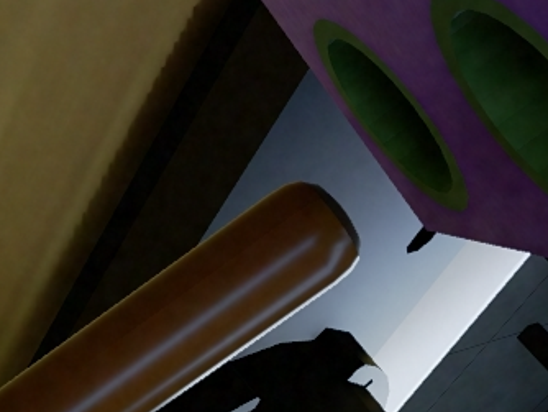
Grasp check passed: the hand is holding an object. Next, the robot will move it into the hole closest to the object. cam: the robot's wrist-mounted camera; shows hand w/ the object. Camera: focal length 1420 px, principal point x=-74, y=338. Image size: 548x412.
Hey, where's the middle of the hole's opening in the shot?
x=388, y=116
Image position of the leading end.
x=341, y=211
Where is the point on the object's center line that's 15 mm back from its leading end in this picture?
x=151, y=346
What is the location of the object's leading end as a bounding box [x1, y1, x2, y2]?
[309, 168, 374, 253]
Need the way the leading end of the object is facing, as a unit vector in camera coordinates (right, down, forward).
[0.80, -0.59, -0.11]
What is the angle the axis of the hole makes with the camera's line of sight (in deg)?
76°
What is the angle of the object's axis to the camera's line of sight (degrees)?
80°
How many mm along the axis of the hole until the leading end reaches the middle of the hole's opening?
4.6 mm
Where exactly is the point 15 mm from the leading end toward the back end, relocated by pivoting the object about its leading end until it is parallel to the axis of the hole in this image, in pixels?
x=154, y=349
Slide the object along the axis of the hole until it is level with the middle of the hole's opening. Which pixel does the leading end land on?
x=400, y=167
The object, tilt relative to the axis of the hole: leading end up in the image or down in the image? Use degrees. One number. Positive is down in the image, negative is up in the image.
1
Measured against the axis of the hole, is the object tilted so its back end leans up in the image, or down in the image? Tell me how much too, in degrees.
up, 1°
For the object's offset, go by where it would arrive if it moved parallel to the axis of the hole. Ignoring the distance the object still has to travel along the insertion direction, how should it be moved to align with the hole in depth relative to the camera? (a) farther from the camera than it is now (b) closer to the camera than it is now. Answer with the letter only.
b
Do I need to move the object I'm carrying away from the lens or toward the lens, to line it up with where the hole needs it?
I need to move it toward the lens.
